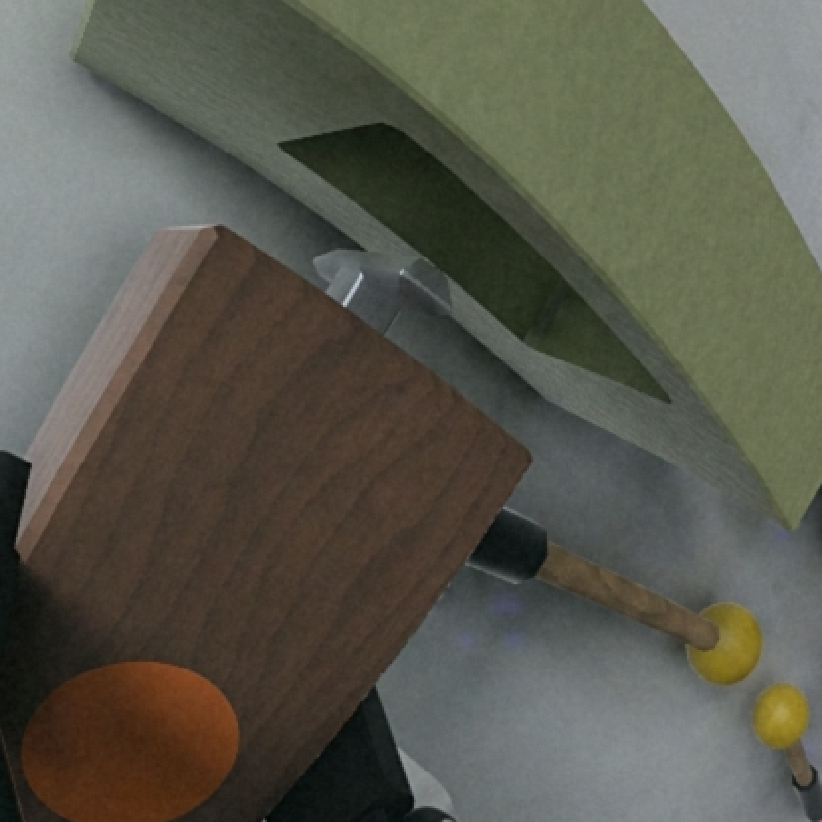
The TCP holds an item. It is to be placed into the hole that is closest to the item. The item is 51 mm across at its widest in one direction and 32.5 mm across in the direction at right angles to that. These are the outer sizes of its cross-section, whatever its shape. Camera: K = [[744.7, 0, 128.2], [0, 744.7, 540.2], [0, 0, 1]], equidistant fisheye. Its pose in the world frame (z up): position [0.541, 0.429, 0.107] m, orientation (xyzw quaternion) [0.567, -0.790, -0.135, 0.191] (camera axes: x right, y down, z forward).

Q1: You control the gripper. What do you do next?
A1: Move the item 10.2 mm to the right and 3.1 mm toward the viewer. Then push it straight in.
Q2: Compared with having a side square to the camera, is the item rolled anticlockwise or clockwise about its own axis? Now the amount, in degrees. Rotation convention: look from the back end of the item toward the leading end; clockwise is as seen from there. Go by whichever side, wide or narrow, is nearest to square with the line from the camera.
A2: 24° clockwise
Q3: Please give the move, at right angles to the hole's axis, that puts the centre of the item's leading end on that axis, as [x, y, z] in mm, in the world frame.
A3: [-5.5, -5.0, 7.7]
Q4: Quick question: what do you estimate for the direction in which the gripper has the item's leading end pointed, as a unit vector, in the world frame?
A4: [0.67, -0.74, -0.02]
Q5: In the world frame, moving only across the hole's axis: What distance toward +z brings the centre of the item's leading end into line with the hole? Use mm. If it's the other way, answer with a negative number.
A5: 7.7
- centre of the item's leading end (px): (388, 260)
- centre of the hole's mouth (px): (481, 262)
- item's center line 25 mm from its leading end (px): (288, 420)
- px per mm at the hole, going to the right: 8.0
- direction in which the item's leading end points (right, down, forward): [0.50, -0.82, -0.28]
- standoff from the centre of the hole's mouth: 6.0 mm
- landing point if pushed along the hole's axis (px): (410, 224)
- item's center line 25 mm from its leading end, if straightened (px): (287, 419)
